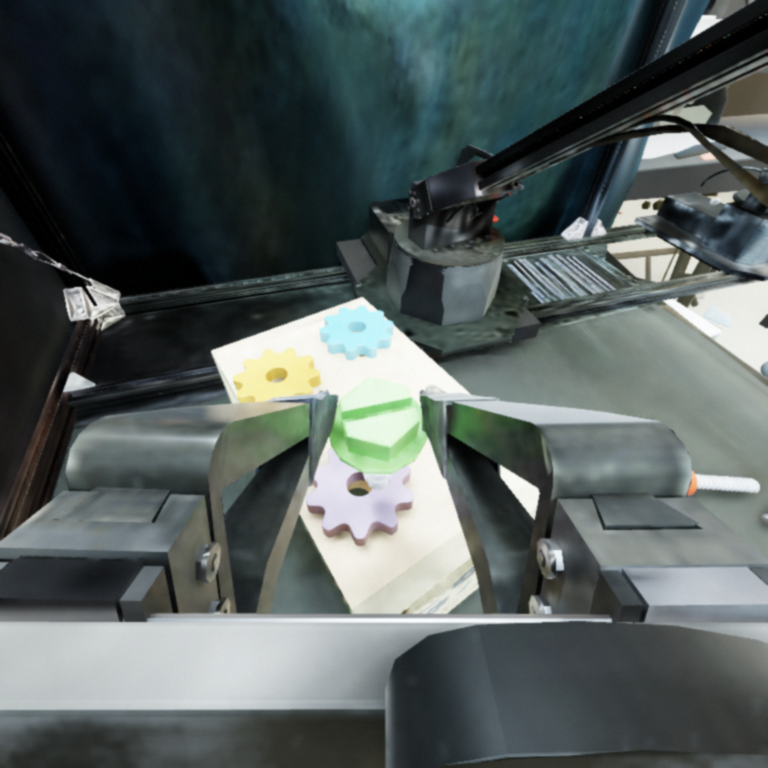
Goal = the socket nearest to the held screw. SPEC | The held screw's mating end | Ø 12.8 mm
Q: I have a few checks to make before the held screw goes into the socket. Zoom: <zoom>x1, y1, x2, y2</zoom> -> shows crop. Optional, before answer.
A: <zoom>300, 380, 490, 570</zoom>
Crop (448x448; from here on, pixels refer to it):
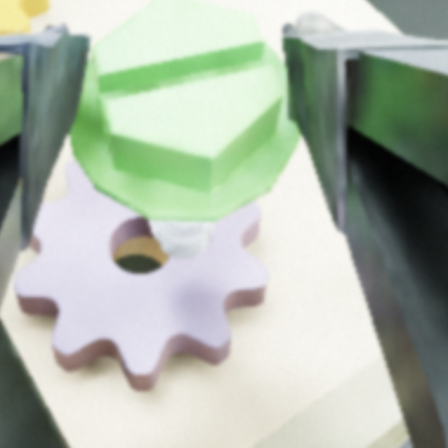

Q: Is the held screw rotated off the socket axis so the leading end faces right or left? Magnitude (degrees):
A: Left, 0.3°

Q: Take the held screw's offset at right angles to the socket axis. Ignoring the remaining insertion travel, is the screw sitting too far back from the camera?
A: No.

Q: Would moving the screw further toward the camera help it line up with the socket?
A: No

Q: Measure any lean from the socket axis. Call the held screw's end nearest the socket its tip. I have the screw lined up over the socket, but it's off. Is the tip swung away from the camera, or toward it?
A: Away from the camera.

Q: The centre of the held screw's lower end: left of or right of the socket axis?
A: Right

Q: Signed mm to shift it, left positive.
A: 9 mm

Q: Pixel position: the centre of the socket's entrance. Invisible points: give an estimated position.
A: (141, 244)

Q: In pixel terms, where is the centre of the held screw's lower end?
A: (184, 232)

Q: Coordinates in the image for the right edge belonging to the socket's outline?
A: (173, 243)

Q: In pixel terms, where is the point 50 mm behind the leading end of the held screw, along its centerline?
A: (188, 105)

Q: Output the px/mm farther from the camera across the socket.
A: 4.3

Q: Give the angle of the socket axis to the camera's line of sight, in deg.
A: 29.7°

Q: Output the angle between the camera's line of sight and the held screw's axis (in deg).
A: 21.1°

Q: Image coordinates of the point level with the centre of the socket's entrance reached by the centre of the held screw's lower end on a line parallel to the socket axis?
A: (184, 274)
